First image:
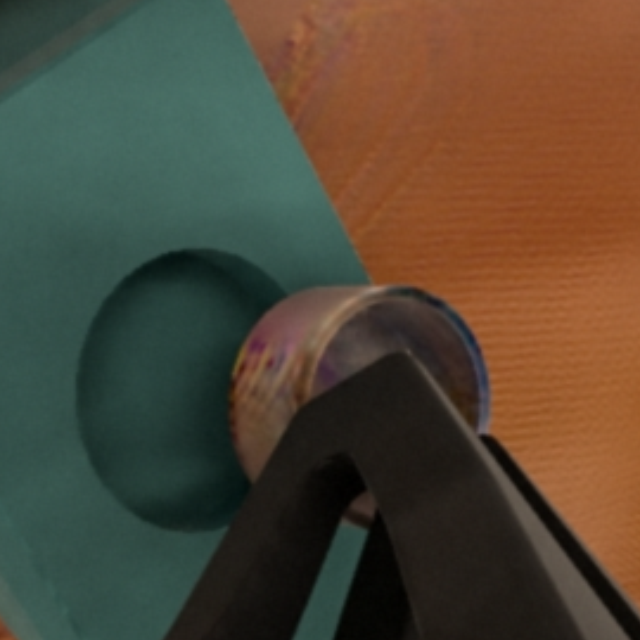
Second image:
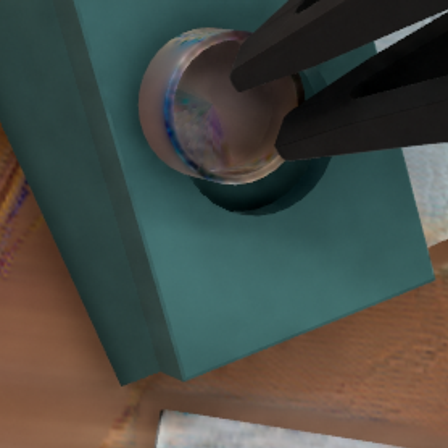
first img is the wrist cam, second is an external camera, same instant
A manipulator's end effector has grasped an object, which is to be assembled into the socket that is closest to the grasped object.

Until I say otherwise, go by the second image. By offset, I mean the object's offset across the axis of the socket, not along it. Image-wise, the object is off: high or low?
High
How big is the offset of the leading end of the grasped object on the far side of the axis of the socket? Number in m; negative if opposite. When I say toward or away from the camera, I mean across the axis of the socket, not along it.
-0.013
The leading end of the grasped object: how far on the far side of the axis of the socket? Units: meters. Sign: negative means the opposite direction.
-0.013
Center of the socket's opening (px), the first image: (200, 390)
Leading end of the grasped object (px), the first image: (327, 404)
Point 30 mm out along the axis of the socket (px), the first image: (365, 403)
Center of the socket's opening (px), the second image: (258, 128)
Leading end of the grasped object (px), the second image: (208, 102)
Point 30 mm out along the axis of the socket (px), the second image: (330, 142)
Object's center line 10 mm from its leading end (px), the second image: (230, 106)
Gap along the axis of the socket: 0.006 m
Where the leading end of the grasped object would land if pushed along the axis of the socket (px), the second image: (195, 100)
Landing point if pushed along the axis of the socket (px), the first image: (298, 401)
